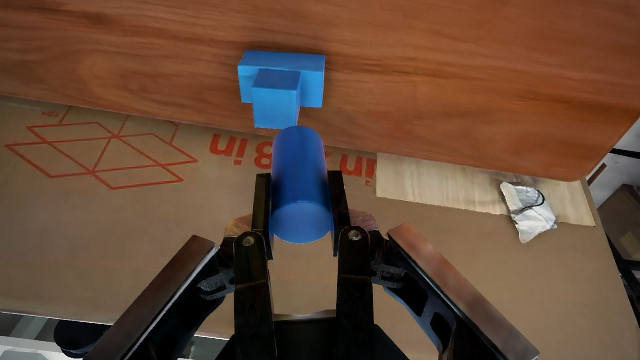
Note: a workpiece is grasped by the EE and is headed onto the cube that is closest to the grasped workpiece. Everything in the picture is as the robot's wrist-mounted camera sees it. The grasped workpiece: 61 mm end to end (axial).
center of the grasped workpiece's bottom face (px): (297, 146)
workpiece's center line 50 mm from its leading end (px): (300, 206)
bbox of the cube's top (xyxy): [250, 87, 296, 131]
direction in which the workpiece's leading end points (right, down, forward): [-0.07, -0.66, 0.75]
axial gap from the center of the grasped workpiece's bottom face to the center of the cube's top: 34 mm
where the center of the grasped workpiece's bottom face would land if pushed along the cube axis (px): (303, 115)
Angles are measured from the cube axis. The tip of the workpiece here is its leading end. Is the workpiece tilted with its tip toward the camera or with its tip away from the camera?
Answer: It's tilted 2.7° with its tip away from the camera.
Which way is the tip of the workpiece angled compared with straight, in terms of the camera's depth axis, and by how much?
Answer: Away from the camera, 2.7°
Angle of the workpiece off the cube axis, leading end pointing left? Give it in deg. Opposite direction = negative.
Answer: 7.0
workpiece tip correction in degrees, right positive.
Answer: 7.0
